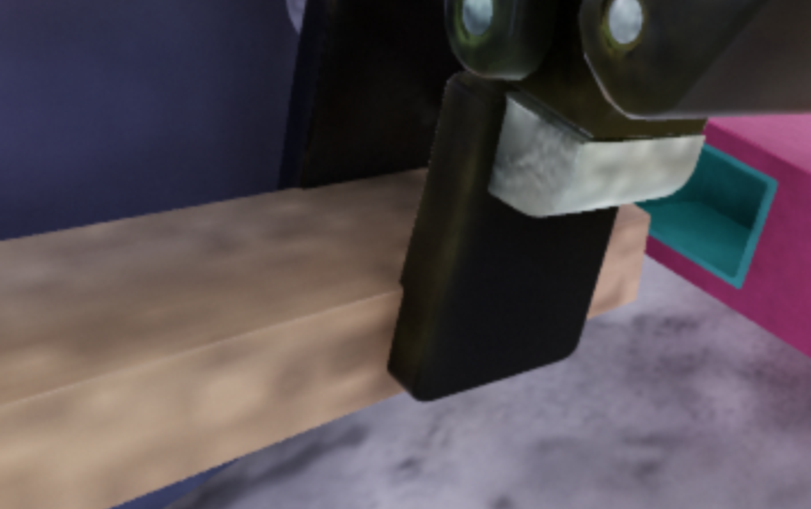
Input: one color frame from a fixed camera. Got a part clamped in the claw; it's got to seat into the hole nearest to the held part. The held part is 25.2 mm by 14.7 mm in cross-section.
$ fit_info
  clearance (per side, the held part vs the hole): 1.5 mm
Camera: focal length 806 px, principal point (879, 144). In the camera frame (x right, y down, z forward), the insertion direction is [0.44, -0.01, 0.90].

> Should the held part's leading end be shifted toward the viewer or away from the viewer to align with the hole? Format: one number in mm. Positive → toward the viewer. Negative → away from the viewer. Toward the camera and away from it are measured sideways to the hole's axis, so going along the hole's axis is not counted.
2

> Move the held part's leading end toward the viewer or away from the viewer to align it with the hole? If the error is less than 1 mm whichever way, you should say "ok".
Toward

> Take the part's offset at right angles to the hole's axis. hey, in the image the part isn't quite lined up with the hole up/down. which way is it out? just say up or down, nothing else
down

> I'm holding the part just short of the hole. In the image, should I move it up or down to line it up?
up

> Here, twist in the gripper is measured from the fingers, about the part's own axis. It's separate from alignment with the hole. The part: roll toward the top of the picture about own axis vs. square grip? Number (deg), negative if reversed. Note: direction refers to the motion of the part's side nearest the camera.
0

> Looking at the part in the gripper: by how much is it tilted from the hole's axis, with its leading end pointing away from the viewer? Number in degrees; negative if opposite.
-10

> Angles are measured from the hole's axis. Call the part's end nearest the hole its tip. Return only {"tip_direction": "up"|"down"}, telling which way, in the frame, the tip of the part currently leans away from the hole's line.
{"tip_direction": "up"}

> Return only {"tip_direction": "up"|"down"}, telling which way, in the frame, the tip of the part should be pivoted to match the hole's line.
{"tip_direction": "down"}
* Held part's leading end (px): (590, 219)
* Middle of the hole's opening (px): (688, 196)
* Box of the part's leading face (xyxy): [536, 141, 652, 301]
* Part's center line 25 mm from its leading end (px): (420, 266)
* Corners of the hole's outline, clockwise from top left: (645, 118), (768, 183), (734, 279), (617, 208)
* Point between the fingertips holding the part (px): (421, 303)
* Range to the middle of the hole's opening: 14.4 cm
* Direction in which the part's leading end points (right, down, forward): [0.56, -0.16, 0.81]

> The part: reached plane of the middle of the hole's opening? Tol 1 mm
No
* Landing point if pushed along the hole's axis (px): (681, 207)
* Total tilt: 12 degrees
